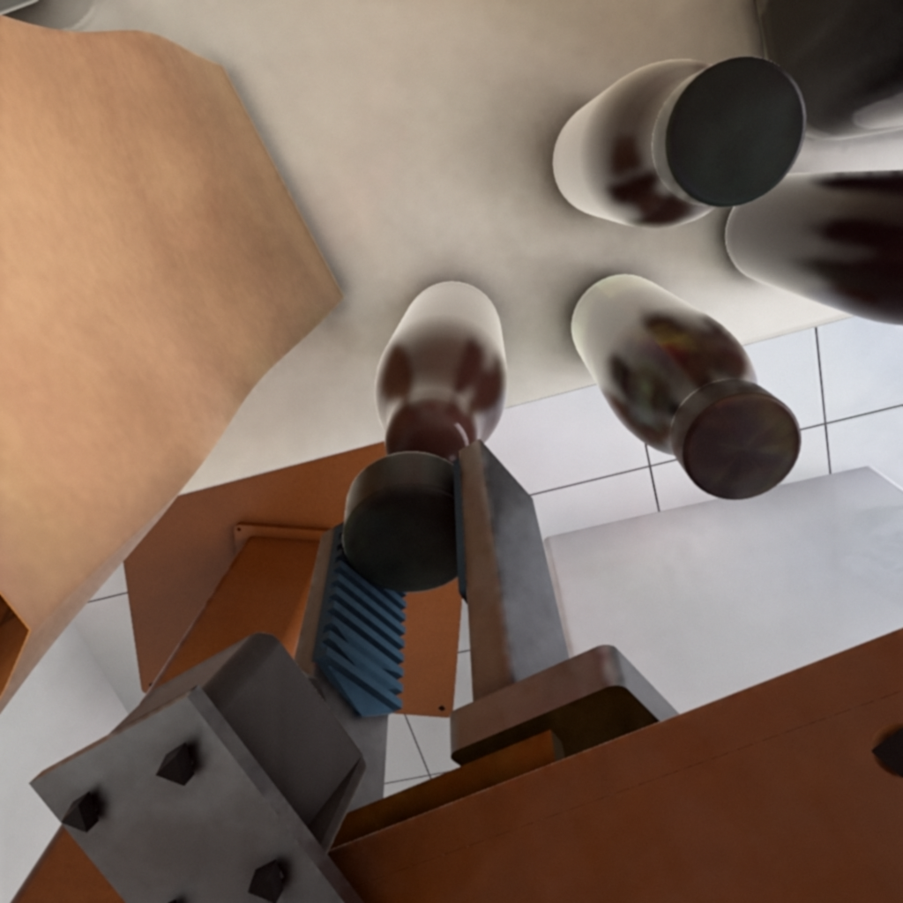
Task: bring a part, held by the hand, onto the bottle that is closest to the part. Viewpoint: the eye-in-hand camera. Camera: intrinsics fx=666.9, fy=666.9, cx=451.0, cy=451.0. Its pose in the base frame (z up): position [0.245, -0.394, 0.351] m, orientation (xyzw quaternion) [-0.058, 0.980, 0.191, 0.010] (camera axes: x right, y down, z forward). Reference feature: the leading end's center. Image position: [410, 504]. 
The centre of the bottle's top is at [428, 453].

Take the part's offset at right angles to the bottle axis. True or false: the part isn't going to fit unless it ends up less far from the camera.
True
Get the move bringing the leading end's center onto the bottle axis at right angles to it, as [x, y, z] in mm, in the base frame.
[-2.3, -3.9, 0.0]
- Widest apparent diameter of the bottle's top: 75 px
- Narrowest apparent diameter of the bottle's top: 70 px
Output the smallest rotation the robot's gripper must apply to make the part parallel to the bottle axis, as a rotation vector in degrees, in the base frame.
[9, 7, 0]
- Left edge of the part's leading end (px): [346, 497]
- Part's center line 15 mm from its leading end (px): [411, 543]
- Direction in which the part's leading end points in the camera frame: [-0.07, -0.52, 0.85]
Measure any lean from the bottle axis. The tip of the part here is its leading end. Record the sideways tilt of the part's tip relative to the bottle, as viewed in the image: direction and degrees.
Left, 8.2°
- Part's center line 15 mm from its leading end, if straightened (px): [404, 534]
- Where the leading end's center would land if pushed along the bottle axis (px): [419, 465]
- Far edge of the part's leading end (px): [399, 553]
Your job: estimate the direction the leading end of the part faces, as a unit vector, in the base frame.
[0.13, -0.15, -0.98]
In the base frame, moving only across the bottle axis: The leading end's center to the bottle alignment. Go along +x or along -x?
-x
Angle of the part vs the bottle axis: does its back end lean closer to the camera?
No
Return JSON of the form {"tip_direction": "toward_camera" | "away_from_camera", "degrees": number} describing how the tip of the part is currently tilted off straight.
{"tip_direction": "toward_camera", "degrees": 8.0}
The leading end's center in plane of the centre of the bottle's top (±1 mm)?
No
